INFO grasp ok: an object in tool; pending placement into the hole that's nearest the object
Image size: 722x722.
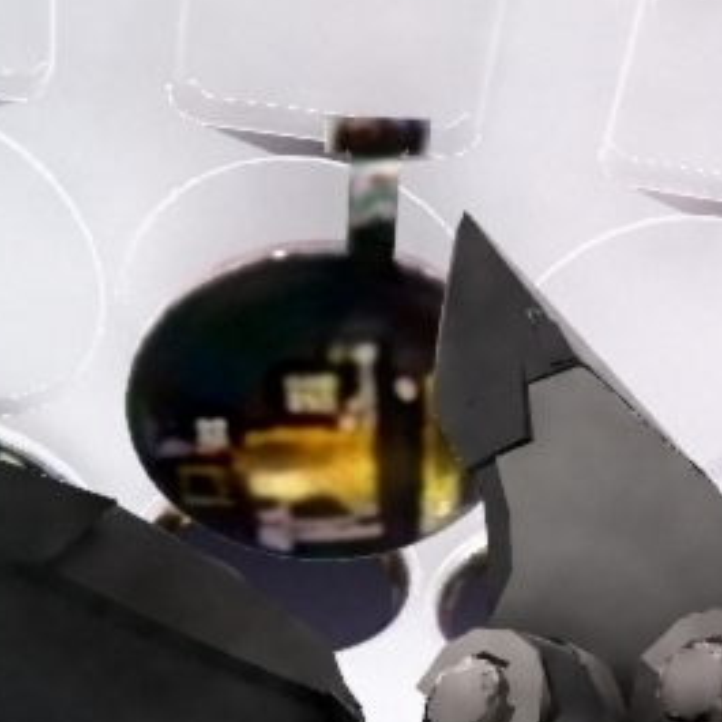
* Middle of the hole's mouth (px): (297, 333)
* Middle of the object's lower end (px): (325, 412)
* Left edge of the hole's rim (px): (114, 305)
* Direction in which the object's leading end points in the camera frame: [-0.07, -0.44, 0.89]
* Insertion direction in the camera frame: [0.00, -0.46, 0.89]
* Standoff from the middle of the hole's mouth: 15.8 mm
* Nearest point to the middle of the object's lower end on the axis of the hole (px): (284, 410)
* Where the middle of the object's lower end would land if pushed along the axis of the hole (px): (333, 334)

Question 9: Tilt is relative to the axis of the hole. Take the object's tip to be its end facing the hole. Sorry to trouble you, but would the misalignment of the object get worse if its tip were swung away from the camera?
Yes

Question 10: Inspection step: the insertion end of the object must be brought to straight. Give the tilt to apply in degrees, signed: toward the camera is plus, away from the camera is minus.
2°
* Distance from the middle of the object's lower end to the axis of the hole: 4.7 mm
